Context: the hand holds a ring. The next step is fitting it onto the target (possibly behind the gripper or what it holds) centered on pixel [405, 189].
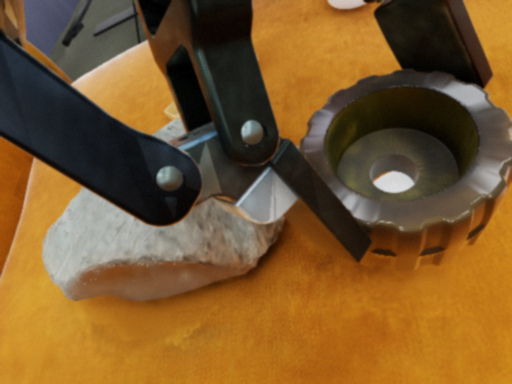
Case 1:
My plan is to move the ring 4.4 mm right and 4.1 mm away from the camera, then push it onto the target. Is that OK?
No. Tilt the ring's upper end 3.8 degrees left and 3.3 degrees away from the camera, pivoting on its lower end. Then make that move, and slide it straight on.
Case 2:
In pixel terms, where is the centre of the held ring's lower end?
(392, 190)
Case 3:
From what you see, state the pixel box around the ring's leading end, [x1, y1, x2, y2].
[310, 124, 492, 272]
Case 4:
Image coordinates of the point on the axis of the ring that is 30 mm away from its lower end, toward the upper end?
(395, 141)
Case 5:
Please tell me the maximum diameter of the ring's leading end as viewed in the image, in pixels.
182 px
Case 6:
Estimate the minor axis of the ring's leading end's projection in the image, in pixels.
147 px
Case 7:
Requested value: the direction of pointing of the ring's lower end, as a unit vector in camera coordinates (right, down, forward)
[0.33, 0.47, 0.82]
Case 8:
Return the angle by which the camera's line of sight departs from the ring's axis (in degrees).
28.4 degrees
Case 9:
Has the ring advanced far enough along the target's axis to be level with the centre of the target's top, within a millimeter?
No
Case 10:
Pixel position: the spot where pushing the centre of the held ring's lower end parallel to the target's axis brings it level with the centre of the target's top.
(393, 199)
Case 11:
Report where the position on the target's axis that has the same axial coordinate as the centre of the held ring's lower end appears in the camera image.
(404, 180)
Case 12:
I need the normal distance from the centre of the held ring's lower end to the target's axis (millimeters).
6.0 mm
